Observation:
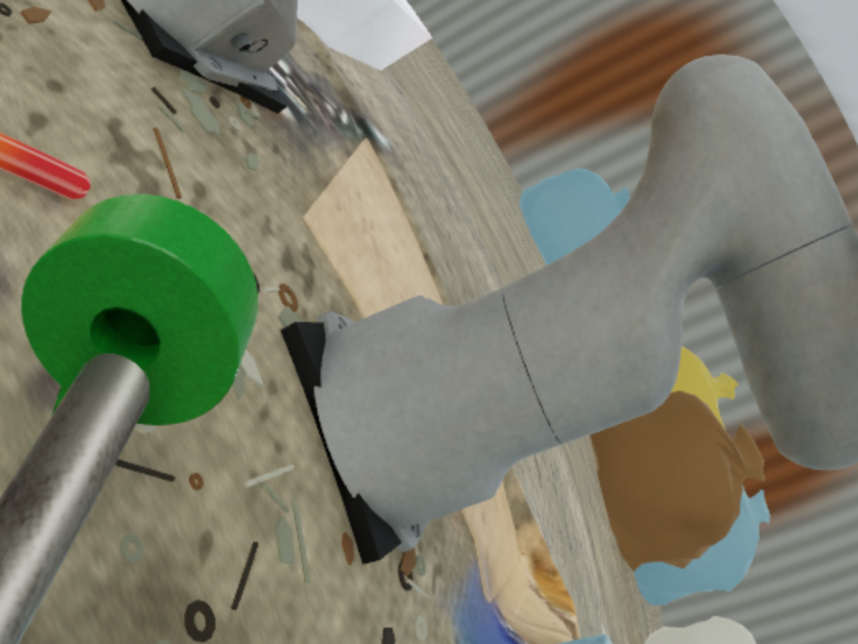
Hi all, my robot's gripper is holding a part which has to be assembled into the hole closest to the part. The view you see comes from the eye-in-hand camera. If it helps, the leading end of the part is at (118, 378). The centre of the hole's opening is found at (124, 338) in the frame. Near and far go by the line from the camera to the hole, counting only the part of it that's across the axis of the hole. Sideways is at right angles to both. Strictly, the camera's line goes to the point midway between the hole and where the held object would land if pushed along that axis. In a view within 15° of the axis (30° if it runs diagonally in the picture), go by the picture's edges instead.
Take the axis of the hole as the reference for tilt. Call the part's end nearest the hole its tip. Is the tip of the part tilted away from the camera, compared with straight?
No
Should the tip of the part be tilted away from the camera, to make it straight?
Yes
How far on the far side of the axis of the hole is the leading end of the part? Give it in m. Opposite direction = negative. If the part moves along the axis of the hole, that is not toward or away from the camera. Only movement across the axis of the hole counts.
0.003
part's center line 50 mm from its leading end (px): (42, 509)
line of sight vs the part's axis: 50.5°
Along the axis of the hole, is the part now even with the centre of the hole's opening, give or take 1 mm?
no
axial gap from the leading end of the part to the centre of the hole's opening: 0.014 m
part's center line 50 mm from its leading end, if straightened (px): (47, 500)
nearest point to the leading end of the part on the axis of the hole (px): (108, 364)
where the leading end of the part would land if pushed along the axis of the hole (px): (134, 352)
